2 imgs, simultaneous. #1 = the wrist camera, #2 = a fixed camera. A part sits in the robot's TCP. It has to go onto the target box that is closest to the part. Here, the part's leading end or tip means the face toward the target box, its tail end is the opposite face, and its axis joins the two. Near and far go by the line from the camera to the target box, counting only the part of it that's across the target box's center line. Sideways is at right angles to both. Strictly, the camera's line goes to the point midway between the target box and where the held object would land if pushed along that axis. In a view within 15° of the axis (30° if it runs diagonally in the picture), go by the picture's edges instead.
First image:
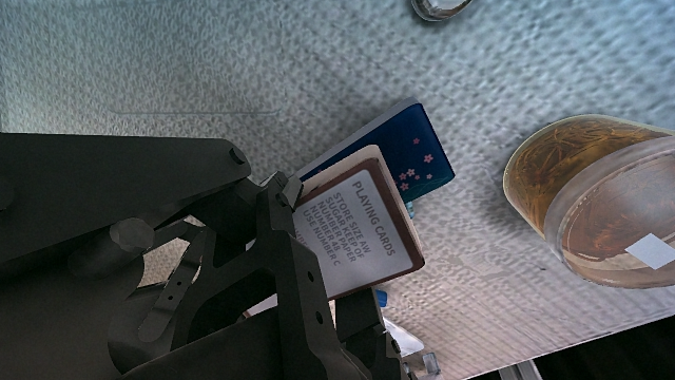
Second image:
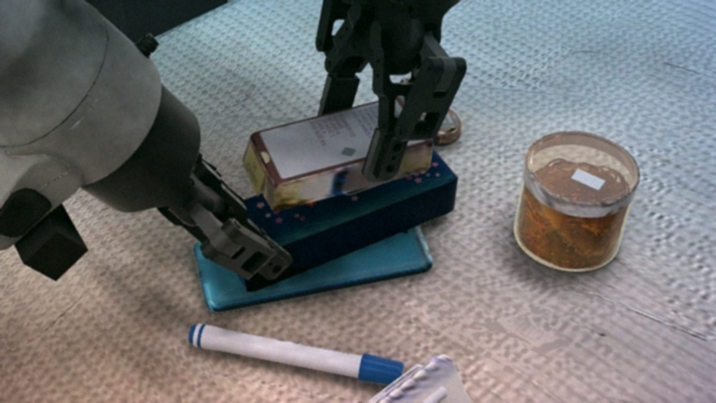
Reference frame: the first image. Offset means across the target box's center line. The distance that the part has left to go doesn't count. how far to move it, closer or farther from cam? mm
closer, 2.4 mm

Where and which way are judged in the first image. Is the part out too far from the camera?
Yes

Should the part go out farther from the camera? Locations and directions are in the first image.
No

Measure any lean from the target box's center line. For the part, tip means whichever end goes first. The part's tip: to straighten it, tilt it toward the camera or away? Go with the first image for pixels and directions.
Toward, by 4°.

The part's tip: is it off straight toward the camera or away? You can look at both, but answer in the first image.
Away, by 4°.

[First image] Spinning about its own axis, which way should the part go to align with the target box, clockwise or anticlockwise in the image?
It should go anticlockwise.
